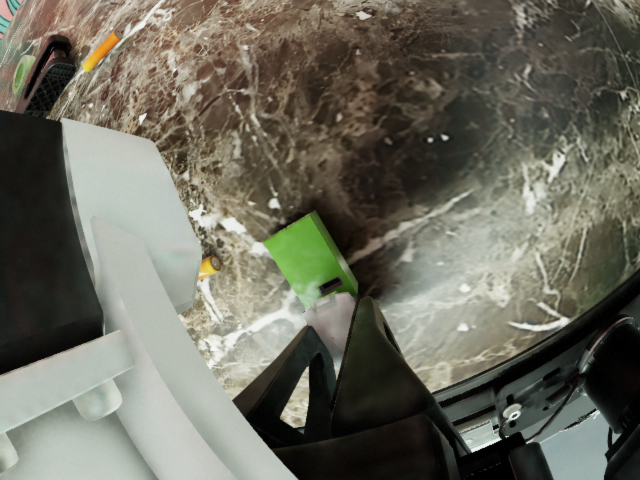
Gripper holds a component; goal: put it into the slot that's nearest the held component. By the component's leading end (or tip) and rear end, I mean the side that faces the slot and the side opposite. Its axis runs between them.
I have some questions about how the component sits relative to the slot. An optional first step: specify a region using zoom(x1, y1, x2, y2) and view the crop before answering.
zoom(280, 240, 380, 340)
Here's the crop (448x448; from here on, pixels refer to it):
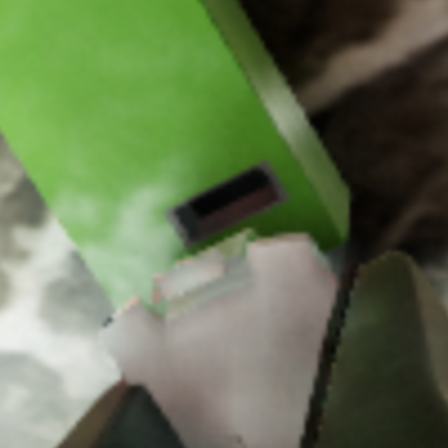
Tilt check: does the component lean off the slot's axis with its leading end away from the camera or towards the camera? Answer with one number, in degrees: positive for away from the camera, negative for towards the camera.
1
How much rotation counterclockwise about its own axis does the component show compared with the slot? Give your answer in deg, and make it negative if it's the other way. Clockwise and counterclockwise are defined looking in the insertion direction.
0
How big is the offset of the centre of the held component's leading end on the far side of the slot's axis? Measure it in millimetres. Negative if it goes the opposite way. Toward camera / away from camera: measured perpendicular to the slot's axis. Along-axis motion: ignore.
3.0
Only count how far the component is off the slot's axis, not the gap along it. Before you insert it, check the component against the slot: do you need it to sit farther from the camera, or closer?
Closer
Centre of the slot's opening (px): [225, 204]
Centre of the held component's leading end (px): [212, 252]
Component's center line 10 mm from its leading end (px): [199, 294]
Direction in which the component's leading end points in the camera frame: [0.16, -0.23, 0.96]
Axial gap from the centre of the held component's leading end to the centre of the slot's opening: 5.9 mm
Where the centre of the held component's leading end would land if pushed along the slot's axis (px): [220, 229]
